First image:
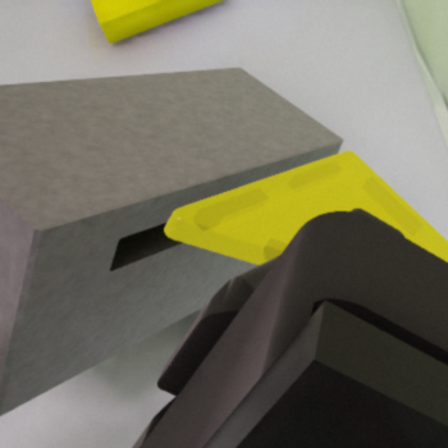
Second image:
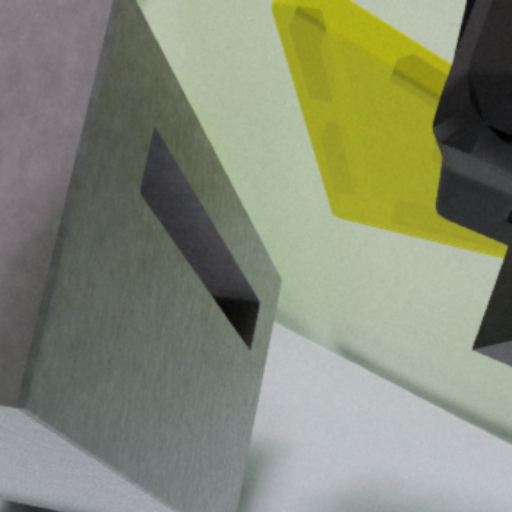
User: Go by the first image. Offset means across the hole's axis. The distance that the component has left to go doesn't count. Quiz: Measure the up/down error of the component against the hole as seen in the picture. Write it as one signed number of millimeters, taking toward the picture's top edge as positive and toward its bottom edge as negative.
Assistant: +14 mm

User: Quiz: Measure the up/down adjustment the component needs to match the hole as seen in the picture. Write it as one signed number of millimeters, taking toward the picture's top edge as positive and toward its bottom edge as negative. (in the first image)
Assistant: -14 mm

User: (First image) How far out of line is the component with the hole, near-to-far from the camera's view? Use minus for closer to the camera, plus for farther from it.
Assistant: -19 mm

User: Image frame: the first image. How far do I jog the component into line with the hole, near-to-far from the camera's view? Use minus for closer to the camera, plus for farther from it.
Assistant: +19 mm

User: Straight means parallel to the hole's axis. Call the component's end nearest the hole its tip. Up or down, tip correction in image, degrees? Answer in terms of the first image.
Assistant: Down 7°

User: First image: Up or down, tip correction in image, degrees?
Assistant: Down 7°

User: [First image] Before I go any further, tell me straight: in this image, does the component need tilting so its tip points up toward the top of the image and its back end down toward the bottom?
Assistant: No

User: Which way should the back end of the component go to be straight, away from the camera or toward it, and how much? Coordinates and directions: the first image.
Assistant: Toward the camera, 6 degrees.

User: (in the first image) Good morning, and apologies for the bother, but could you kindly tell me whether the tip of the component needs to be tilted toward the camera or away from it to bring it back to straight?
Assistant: Away

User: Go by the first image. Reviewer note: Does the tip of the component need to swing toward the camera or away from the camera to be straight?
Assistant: The tip needs to swing 6° away from the camera.
